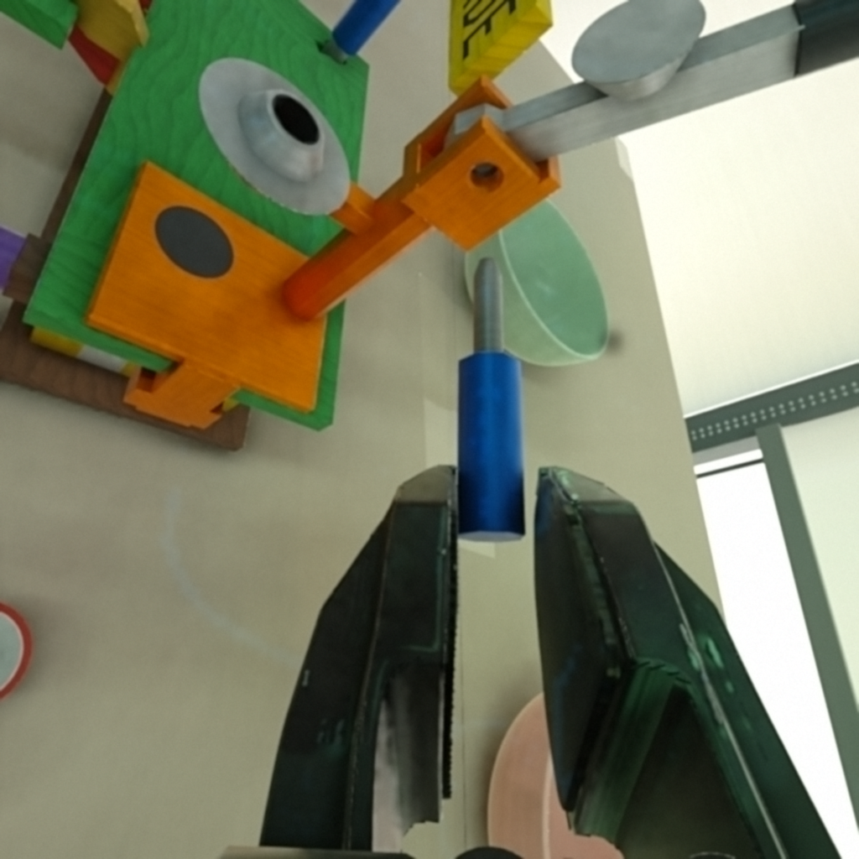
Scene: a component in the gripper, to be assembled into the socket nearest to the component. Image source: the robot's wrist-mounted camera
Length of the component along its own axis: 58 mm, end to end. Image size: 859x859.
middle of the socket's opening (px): (485, 177)
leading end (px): (487, 261)
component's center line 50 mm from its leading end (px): (489, 491)
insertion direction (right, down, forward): [0.03, -0.90, 0.43]
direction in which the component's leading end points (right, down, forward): [0.02, -0.94, 0.33]
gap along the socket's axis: 18.8 mm
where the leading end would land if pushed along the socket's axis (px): (486, 197)
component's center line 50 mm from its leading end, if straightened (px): (490, 483)

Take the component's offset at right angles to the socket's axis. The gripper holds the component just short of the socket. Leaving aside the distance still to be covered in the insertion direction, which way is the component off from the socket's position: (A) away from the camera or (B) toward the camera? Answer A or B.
A

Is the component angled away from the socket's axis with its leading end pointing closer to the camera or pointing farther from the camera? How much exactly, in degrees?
closer, 6 deg

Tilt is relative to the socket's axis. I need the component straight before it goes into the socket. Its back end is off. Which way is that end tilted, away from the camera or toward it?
Away from the camera.
